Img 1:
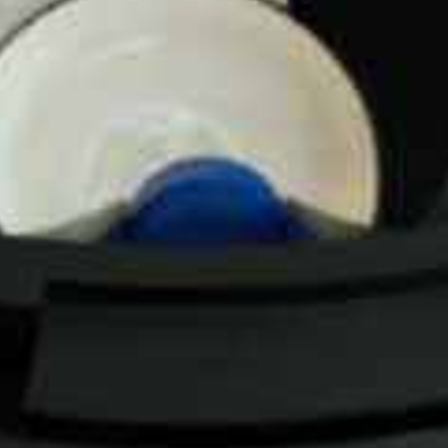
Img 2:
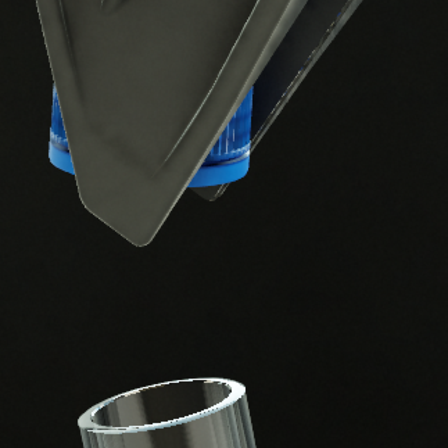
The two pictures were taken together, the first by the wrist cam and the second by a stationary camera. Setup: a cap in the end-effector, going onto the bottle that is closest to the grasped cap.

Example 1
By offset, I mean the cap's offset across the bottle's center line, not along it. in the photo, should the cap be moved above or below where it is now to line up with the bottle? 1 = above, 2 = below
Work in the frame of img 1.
2
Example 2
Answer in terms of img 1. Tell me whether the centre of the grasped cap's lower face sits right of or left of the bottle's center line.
right
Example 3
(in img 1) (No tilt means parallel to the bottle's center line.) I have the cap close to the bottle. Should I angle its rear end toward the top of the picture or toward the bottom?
Top
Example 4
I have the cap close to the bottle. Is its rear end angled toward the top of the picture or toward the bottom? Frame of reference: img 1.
Bottom
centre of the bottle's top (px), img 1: (138, 211)
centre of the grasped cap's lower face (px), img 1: (205, 224)
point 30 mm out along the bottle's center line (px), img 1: (125, 225)
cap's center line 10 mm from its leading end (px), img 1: (206, 242)
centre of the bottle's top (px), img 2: (161, 402)
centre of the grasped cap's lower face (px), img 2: (149, 163)
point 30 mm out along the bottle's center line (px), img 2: (124, 218)
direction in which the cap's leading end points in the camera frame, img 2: [-0.09, 0.96, 0.25]
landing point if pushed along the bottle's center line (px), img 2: (189, 370)
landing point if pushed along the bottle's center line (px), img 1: (206, 207)
